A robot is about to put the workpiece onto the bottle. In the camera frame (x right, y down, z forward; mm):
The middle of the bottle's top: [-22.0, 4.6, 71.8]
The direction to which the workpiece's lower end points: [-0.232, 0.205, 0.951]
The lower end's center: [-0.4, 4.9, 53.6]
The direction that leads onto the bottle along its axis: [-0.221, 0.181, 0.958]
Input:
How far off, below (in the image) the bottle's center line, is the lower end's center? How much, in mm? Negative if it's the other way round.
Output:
3.6
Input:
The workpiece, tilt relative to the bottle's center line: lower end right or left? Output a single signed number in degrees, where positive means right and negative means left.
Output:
-1
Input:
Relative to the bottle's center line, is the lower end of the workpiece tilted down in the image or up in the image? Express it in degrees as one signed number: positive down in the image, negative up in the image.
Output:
1
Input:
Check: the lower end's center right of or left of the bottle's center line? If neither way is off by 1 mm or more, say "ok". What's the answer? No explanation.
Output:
right
